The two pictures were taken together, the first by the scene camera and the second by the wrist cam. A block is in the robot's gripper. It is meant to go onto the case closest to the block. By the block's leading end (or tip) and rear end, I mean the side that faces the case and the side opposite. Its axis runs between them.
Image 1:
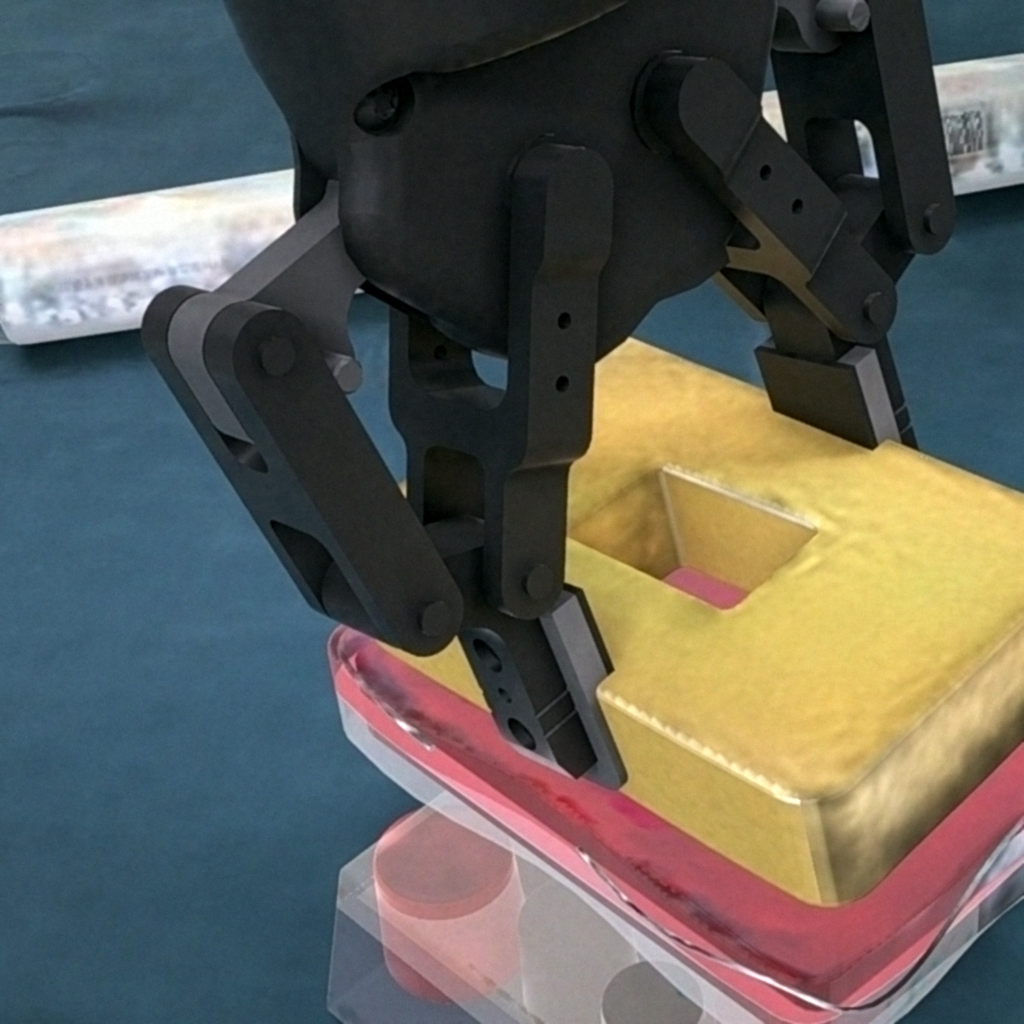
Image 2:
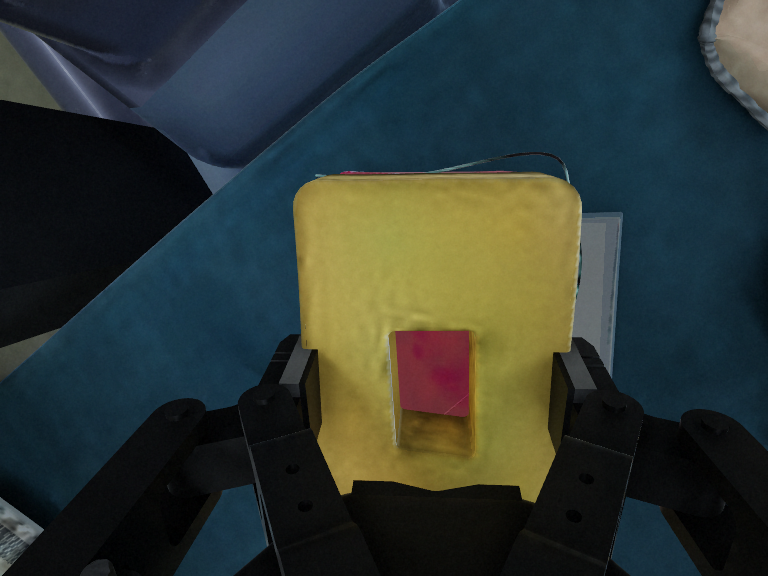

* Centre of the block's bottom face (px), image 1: [719, 640]
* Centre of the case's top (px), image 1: [698, 672]
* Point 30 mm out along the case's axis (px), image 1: [690, 541]
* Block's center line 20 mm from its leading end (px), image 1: [699, 553]
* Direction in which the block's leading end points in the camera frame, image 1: [0.23, 0.76, 0.61]
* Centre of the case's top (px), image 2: [435, 361]
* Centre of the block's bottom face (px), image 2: [432, 356]
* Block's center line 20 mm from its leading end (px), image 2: [432, 384]
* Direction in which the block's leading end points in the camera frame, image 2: [0.08, -0.27, 0.96]
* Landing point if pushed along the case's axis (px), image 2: [435, 346]
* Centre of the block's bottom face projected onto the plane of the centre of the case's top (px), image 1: [722, 685]
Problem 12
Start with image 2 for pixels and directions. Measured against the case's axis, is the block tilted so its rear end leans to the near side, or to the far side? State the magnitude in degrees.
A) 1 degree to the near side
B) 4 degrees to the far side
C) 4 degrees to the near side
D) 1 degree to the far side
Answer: B
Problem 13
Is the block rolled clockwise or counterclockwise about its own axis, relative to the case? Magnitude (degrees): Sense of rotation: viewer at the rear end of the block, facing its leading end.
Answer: 0 degrees
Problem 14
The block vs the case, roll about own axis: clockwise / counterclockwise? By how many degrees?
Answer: 0 degrees
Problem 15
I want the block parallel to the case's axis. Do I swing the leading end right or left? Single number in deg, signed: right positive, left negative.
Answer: +7
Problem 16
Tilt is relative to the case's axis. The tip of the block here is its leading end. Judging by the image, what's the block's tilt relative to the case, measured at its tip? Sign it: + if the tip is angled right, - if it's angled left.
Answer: -7°
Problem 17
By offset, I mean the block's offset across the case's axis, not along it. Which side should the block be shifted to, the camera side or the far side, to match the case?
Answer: The far side, 5.2 mm.
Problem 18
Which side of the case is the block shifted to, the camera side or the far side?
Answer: The camera side, 5.2 mm.
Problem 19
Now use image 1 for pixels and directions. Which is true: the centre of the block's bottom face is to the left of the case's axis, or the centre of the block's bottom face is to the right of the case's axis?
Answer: Right
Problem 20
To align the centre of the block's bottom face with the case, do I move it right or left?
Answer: Left
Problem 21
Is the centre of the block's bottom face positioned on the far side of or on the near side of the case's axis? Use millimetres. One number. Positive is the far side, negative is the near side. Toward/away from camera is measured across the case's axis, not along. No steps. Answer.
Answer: -3.6
